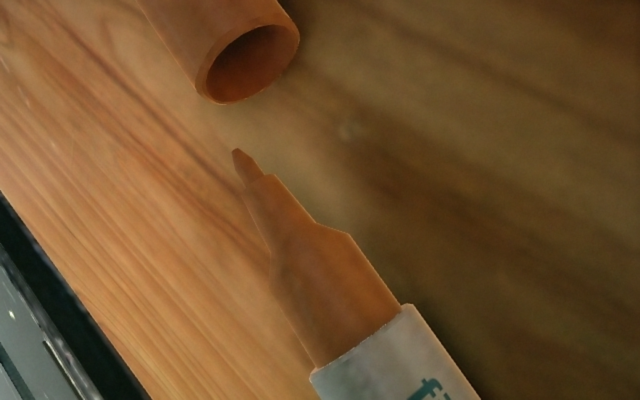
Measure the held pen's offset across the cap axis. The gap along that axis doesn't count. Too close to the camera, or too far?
Too far.
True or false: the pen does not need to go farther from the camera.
True
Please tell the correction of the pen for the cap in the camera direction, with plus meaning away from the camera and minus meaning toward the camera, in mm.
-4.1 mm
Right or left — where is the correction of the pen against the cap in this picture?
Right
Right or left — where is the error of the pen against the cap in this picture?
Left
